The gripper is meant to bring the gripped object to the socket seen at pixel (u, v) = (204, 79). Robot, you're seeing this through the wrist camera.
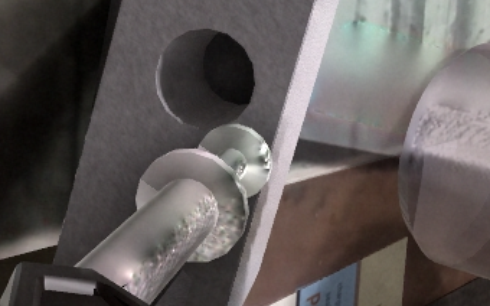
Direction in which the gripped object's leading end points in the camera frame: [0.35, -0.19, 0.92]
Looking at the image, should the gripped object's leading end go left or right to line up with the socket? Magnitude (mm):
5.2 mm left
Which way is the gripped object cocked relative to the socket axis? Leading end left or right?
Right
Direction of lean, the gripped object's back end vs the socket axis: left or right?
Left
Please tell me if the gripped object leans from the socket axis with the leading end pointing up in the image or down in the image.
Up
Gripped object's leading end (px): (235, 160)
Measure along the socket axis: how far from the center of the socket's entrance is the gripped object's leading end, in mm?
Unclear when looking along the axis: roughly 2 to 15 mm. A look from the side would help.
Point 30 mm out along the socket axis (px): (146, 102)
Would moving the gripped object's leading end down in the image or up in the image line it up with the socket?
Up
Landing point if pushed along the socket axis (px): (241, 153)
